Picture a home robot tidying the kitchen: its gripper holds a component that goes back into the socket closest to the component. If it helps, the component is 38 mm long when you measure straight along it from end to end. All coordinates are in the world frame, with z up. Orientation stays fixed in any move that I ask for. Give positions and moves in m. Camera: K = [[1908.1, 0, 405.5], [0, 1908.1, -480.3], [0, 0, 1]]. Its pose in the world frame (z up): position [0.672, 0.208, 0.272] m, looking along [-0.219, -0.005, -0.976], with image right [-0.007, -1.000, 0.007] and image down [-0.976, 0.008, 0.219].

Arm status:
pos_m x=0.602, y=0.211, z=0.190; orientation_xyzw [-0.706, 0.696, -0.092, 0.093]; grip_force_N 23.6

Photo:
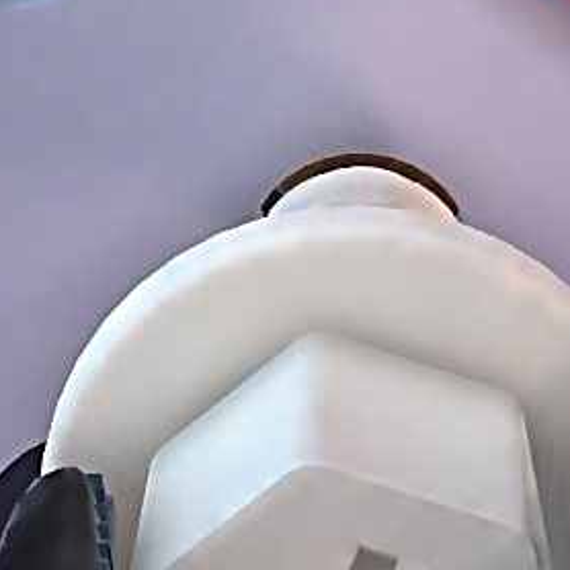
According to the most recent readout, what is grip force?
23.6 N
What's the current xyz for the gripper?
x=0.602, y=0.211, z=0.190
